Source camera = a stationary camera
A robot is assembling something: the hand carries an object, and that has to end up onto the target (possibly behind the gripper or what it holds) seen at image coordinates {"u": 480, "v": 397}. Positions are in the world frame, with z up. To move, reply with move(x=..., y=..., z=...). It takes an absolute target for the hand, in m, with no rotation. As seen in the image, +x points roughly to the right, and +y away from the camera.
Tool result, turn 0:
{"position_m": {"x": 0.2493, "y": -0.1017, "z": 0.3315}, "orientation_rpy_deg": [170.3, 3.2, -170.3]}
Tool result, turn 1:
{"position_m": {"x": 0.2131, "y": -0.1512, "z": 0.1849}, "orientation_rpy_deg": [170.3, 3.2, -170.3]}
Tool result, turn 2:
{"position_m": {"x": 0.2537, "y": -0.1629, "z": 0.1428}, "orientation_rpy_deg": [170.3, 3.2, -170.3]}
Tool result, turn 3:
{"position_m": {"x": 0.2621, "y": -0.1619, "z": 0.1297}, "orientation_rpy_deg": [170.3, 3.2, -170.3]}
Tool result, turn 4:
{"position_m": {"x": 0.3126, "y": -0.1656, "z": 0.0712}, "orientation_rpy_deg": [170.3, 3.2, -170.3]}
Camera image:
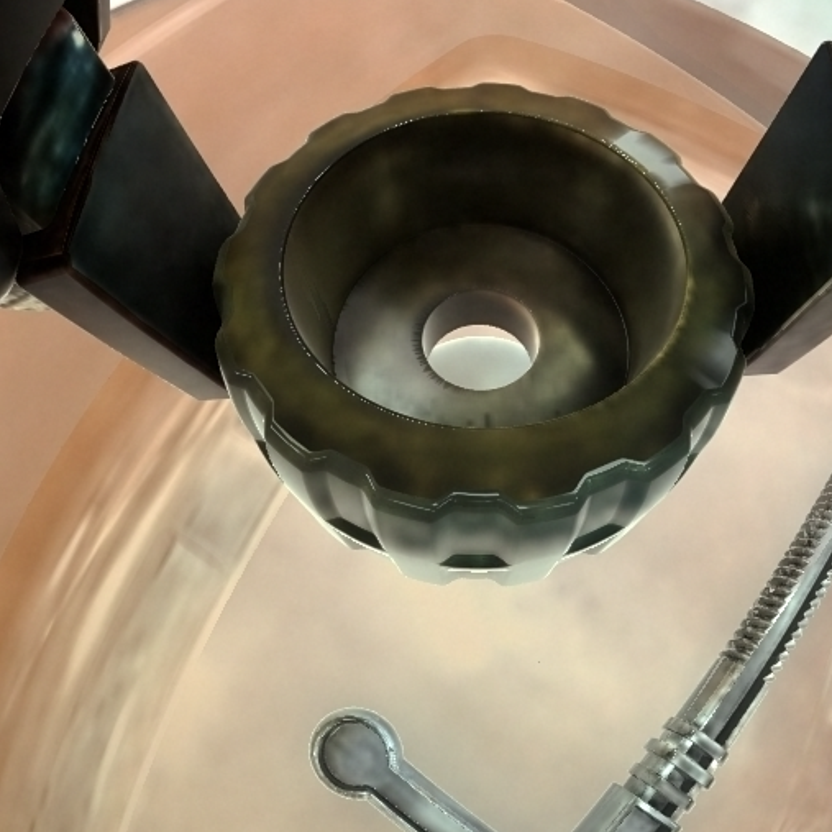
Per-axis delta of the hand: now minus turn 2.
{"x": 0.0589, "y": -0.0027, "z": -0.0716}
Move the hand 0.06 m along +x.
move(x=0.3726, y=-0.1656, z=0.0712)
